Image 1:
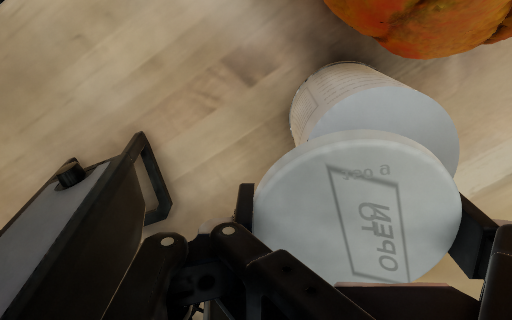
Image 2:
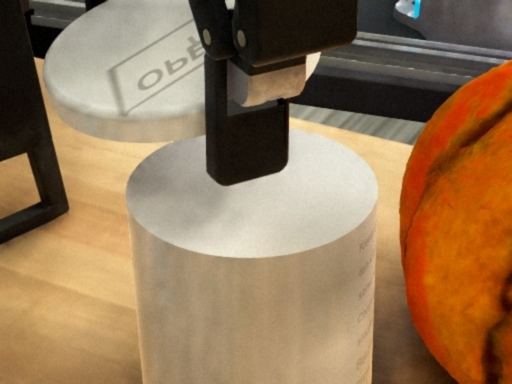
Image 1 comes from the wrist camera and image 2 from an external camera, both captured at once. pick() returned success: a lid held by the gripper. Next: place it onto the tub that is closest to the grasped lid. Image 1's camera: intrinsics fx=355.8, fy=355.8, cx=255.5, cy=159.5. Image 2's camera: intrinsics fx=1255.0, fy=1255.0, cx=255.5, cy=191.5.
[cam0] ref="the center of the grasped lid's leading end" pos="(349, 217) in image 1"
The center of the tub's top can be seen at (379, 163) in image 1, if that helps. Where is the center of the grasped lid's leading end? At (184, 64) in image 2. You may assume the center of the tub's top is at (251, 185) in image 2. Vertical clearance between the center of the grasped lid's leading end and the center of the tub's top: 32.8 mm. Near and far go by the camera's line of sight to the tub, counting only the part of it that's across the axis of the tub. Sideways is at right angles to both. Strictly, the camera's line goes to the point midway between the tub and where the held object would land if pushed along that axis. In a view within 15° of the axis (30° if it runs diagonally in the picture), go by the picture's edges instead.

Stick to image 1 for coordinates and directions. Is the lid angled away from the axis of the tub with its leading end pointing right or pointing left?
right
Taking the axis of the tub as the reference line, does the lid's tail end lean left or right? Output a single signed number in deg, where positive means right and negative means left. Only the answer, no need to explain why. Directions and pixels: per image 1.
-5.3
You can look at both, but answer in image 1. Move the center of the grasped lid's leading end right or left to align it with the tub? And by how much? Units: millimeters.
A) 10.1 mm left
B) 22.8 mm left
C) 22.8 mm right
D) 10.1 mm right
C
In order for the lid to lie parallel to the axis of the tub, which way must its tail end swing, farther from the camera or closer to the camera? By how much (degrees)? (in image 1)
closer, 7.5 degrees
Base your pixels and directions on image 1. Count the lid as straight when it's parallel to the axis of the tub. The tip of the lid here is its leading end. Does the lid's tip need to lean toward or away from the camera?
It needs to lean away from the camera.
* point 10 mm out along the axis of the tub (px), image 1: (386, 172)
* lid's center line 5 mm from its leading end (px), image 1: (351, 225)
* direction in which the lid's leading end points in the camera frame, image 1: [0.03, -0.51, 0.86]
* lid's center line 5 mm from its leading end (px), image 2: (180, 49)
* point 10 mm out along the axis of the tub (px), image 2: (250, 156)
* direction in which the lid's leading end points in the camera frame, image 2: [0.16, 0.80, 0.58]
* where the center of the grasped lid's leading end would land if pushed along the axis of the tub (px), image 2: (189, 163)
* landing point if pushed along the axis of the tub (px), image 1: (334, 182)
